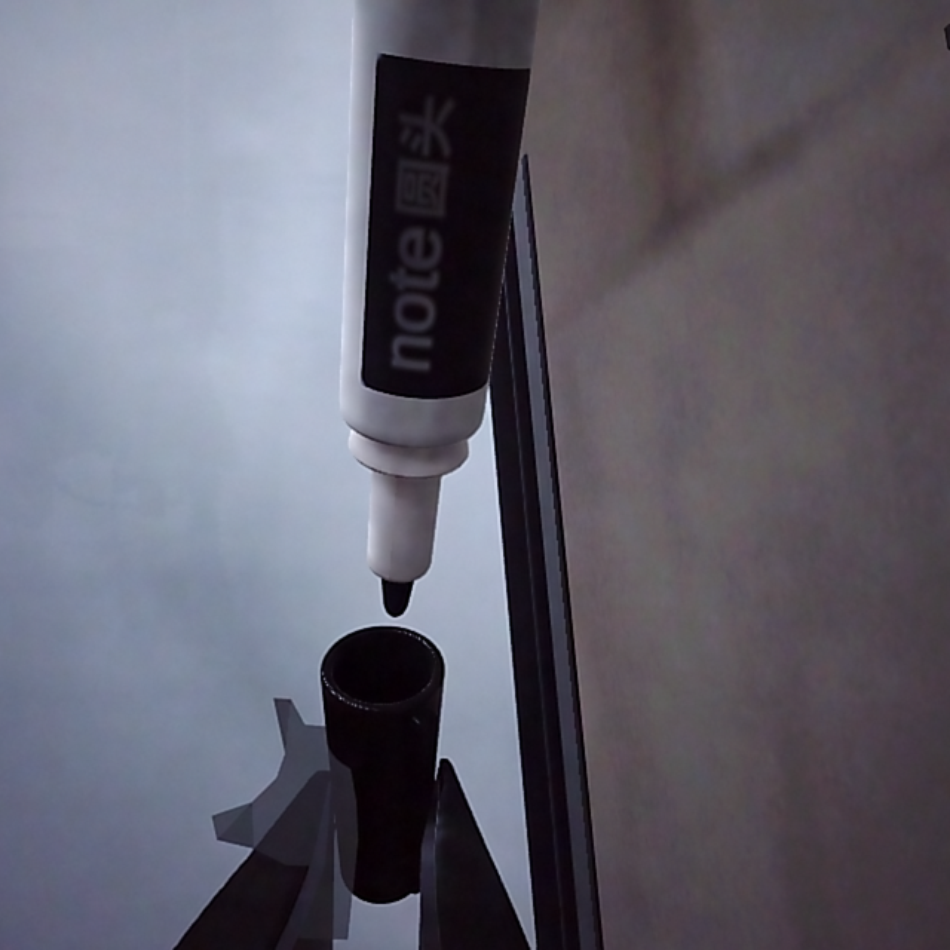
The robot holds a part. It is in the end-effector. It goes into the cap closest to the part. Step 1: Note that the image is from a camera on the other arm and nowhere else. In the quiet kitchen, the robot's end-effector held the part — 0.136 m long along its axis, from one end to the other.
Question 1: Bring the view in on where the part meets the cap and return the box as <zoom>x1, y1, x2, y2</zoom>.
<zoom>170, 320, 600, 750</zoom>
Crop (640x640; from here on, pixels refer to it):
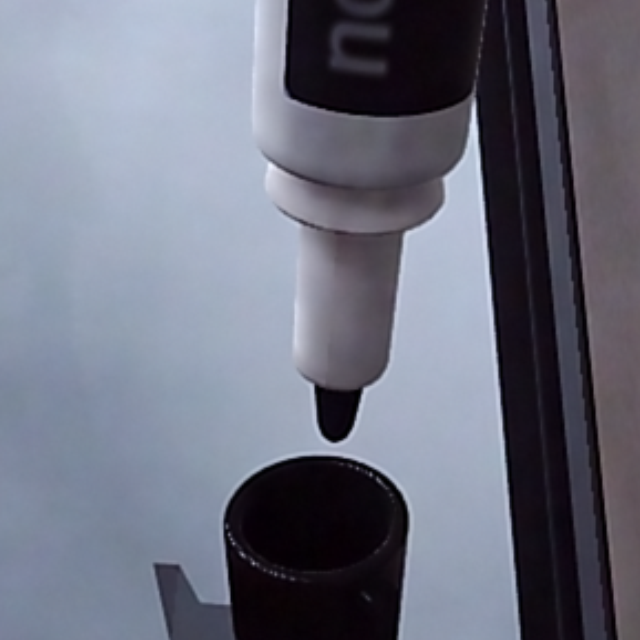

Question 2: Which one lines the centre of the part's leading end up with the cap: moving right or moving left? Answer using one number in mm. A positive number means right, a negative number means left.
-1.3

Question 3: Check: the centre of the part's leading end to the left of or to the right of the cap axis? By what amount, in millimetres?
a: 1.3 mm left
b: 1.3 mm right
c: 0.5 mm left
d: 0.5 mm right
b

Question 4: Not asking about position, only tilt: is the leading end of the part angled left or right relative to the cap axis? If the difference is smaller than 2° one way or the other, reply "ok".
left

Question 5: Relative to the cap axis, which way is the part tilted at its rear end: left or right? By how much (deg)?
right, 3°

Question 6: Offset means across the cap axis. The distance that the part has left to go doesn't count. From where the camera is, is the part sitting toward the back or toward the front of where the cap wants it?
back

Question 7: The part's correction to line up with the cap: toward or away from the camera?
Toward

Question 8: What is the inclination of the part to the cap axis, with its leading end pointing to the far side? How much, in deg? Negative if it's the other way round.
0

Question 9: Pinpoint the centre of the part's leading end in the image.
[334, 439]

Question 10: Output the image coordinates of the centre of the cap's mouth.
[317, 513]

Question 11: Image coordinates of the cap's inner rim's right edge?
[393, 512]

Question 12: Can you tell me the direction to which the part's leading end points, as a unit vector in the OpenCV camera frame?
[-0.11, 0.86, 0.50]

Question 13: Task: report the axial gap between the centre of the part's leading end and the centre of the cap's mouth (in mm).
3.0 mm

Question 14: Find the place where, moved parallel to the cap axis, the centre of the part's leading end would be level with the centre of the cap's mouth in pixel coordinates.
[333, 468]
